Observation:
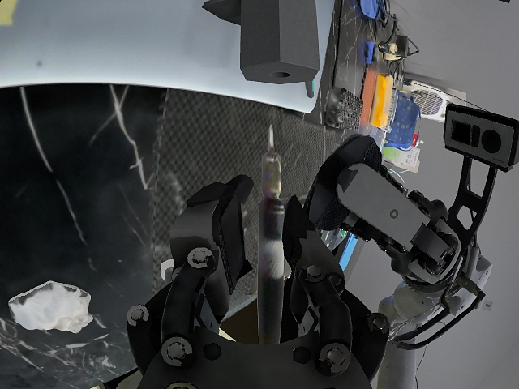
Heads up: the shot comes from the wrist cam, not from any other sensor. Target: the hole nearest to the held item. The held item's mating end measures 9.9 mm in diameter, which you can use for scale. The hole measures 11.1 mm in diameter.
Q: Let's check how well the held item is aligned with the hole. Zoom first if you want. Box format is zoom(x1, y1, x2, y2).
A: zoom(200, 30, 350, 180)
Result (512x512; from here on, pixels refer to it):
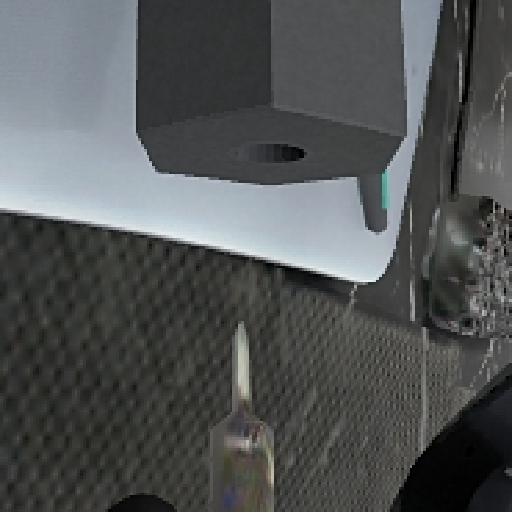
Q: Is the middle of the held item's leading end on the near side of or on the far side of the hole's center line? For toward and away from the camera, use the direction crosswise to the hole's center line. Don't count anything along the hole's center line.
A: Far side
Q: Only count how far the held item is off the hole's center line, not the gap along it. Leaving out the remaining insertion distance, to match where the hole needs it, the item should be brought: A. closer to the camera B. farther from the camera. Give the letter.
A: A
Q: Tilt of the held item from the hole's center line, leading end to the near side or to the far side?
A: Far side
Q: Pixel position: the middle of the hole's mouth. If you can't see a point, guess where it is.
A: (271, 153)
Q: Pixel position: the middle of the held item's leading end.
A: (241, 319)
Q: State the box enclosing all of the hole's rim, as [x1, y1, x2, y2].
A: [235, 143, 306, 162]
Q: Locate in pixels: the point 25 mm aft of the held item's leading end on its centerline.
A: (241, 469)
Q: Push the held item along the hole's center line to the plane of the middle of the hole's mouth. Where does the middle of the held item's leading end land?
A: (240, 161)
